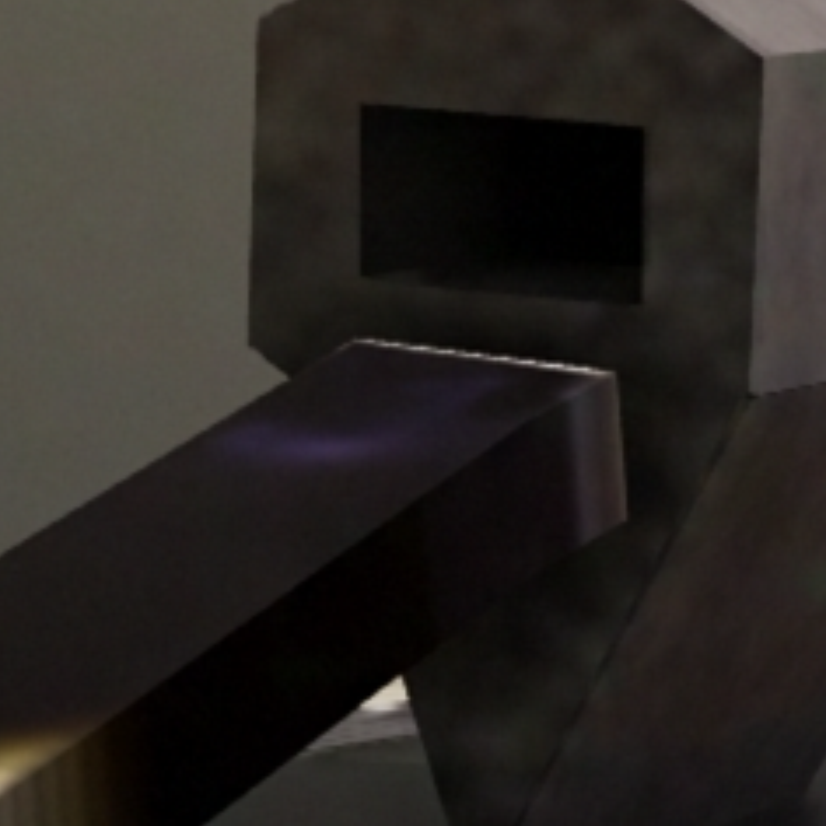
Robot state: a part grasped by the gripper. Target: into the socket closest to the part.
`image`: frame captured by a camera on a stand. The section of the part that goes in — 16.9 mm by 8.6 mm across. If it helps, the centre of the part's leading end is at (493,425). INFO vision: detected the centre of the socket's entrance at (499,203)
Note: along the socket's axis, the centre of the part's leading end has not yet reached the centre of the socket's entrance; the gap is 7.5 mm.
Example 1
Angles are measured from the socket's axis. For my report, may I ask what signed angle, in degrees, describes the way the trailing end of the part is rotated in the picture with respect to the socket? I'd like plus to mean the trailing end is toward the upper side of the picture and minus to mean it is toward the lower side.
-11°
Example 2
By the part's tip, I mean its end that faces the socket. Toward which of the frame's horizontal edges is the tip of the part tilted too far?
Toward the top edge
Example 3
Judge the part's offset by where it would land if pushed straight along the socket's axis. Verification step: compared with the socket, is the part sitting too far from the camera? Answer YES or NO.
NO
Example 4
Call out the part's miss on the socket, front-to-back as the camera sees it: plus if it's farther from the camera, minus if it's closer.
-1.3 mm
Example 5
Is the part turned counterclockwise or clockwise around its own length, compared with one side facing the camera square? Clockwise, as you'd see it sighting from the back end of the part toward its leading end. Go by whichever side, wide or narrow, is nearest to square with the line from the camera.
Clockwise
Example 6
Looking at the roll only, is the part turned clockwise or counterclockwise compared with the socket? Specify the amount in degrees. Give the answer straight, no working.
Clockwise, 1 degree
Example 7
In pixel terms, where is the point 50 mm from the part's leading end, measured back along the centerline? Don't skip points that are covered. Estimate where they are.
(51,716)
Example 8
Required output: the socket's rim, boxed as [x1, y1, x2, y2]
[353, 102, 648, 307]
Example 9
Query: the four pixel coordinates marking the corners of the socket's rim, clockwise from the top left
(359,102), (648,125), (640,307), (353,280)
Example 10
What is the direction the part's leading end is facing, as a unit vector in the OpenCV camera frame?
[0.42, -0.33, 0.85]
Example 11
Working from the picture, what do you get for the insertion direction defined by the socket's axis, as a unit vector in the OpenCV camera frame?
[0.45, -0.14, 0.88]
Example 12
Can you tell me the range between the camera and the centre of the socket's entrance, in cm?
37.2 cm
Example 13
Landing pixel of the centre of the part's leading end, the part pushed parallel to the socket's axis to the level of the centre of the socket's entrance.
(555,413)
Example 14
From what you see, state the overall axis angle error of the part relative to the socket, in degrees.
11 degrees
